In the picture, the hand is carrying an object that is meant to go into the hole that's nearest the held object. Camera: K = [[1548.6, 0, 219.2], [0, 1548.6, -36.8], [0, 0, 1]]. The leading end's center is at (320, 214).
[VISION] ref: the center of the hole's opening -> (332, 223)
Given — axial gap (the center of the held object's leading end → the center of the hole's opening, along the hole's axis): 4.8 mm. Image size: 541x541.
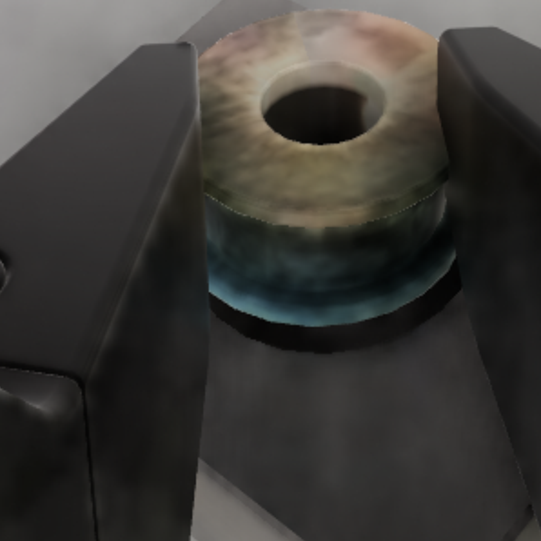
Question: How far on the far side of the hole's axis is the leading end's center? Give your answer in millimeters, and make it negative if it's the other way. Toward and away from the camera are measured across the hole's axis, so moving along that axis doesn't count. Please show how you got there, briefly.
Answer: Leading end at (320, 214), hole at (332, 223)
Gap along the axis ≈ 4.8 mm
Pushed straight in, it lands at (329, 252)
Its miss has a component of 27.3 px toward the camera
Scale that way ≈ 10.05 px/mm
Offset = 27.3 / 10.05 = 2.7 mm
=> -2.7
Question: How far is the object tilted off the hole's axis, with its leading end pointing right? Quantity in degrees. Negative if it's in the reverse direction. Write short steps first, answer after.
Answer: Leading end at (320, 214)
10 mm back along its center line: (313, 118)
If it were straight, that would be at (300, 129)
The difference has a component of 14.9 px right
At about 13.67 px/mm, that's 14.9 / 13.67 = 1.1 mm
Its tail end leans asin(1.1 / 10) = 6° that way, so its leading end points left
=> -6
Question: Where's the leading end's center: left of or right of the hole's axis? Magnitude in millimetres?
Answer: 0.8 mm left
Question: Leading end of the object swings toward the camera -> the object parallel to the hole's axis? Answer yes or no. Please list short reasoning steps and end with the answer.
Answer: Leading end at (320, 214)
10 mm back along its center line: (313, 118)
If it were straight, that would be at (300, 129)
The difference has a component of 9.3 px away from the camera
At about 10.21 px/mm, that's 9.3 / 10.21 = 0.9 mm
Its tail end leans asin(0.9 / 10) = 5° that way, so its leading end points toward the camera
=> no
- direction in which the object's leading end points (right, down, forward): [0.09, 0.80, 0.59]
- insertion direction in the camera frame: [0.19, 0.73, 0.66]
